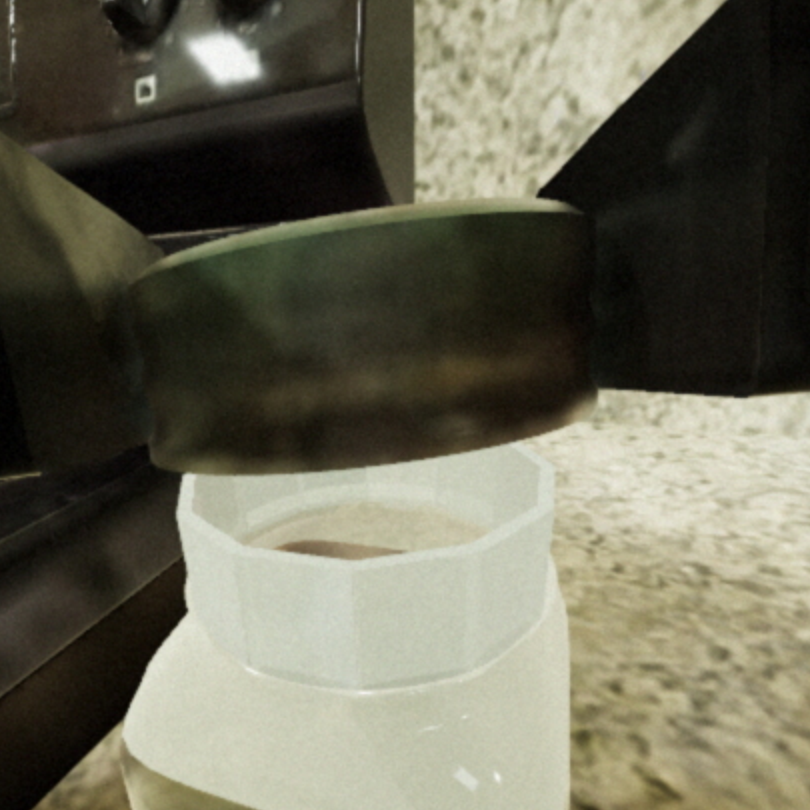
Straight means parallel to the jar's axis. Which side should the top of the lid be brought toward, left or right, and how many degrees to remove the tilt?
Right, 4°

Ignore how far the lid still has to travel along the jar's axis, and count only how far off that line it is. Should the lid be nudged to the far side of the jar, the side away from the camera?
No

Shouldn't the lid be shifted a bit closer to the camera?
Yes

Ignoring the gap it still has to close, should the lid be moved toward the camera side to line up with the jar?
Yes

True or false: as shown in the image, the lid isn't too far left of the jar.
True

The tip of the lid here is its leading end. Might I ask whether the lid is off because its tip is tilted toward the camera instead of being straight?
Yes
